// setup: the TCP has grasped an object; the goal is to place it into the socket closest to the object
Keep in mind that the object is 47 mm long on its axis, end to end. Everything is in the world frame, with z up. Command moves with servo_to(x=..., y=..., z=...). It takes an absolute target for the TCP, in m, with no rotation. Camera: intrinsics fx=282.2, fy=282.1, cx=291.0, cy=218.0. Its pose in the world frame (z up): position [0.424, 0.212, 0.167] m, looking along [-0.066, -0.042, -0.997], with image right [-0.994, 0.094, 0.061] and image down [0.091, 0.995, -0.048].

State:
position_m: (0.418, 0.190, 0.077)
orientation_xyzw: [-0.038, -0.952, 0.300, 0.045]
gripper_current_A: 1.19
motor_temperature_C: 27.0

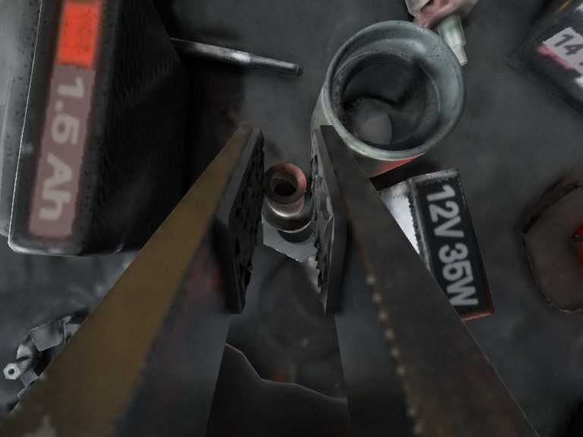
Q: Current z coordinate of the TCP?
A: 0.077 m
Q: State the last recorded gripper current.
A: 1.19 A
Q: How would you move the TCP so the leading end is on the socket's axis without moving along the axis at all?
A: servo_to(x=0.414, y=0.194, z=0.077)
